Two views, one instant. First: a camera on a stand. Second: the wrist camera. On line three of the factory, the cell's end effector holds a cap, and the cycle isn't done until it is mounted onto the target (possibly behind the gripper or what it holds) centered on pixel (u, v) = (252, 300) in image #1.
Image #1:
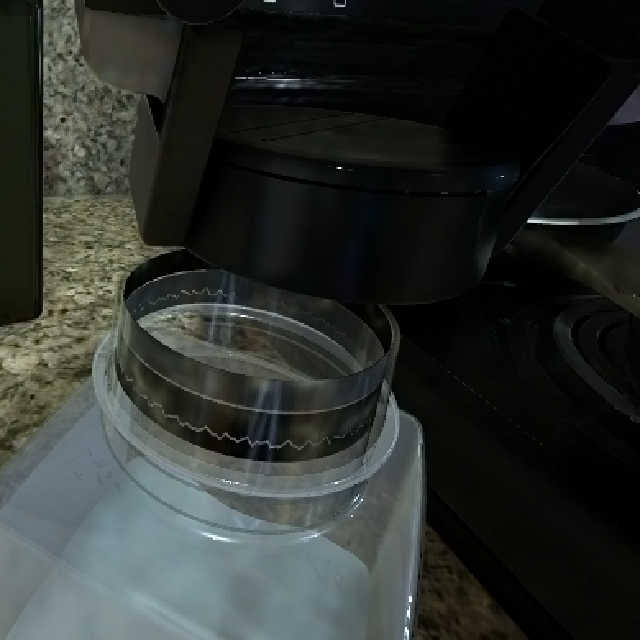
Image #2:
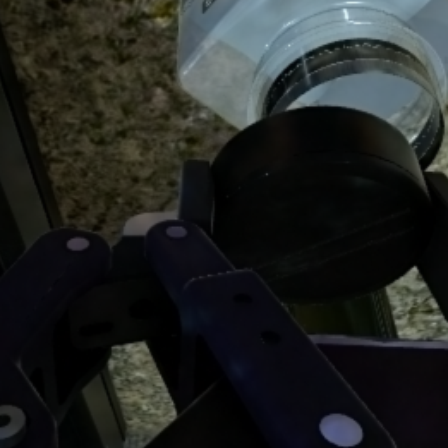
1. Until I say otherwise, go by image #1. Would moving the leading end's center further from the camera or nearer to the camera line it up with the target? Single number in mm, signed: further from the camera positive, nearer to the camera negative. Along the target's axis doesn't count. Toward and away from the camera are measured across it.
-11.4
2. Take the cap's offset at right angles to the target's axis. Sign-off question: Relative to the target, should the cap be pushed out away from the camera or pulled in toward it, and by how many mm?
In toward the camera, 11.4 mm
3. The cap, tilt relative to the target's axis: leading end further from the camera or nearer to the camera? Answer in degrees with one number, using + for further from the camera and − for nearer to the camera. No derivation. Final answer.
-1
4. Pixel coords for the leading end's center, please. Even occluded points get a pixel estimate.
[311, 234]
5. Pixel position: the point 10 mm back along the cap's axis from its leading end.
[322, 181]
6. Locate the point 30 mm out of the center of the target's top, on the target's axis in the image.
[282, 132]
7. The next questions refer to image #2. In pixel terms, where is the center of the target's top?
[354, 145]
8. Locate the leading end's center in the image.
[309, 186]
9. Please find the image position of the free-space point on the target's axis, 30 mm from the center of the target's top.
[377, 228]
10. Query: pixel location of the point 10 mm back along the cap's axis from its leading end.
[314, 214]
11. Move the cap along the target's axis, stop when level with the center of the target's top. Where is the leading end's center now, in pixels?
[305, 161]
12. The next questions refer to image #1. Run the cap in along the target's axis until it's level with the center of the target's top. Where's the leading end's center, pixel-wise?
[300, 281]
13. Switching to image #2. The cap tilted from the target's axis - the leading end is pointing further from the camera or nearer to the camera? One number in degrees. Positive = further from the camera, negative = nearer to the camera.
-1
